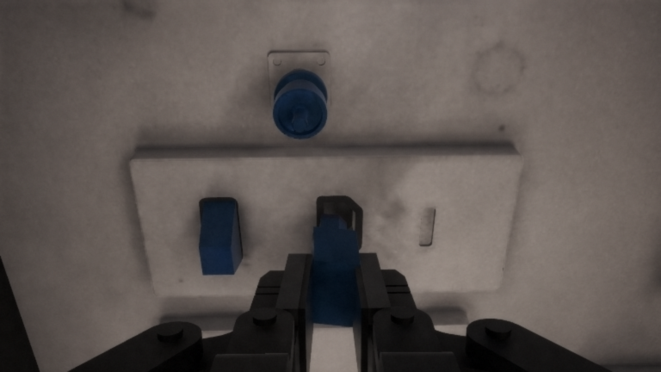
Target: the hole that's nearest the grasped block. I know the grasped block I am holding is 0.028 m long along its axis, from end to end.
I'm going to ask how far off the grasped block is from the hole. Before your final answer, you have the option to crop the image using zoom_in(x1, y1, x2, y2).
zoom_in(240, 130, 400, 290)
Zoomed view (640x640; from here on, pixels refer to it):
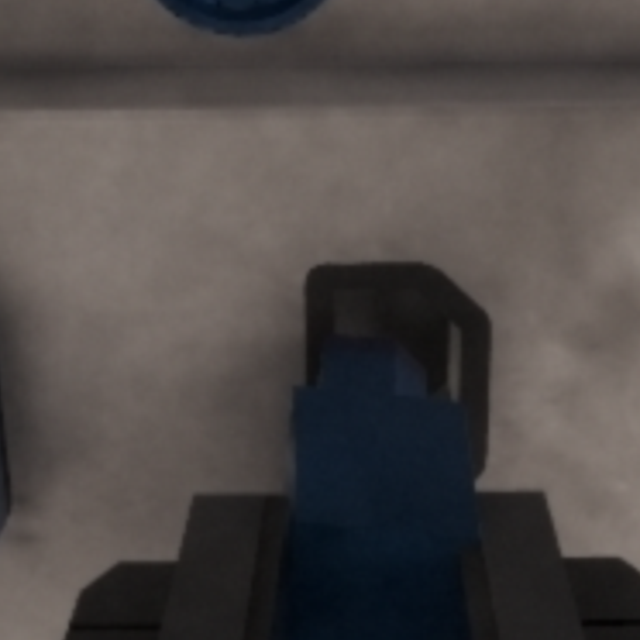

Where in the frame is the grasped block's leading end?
(365, 434)

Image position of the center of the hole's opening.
(397, 394)

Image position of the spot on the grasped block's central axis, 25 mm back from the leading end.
(369, 633)

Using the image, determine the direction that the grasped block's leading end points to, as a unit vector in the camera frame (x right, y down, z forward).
[-0.01, -0.46, 0.89]

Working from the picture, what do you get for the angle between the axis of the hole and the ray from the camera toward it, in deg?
32°

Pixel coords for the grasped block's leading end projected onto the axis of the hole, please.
(399, 412)

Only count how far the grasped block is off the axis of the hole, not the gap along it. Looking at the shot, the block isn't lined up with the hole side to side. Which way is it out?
Left

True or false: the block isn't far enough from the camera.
False

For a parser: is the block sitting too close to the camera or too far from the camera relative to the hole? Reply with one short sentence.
It is too far from the camera.
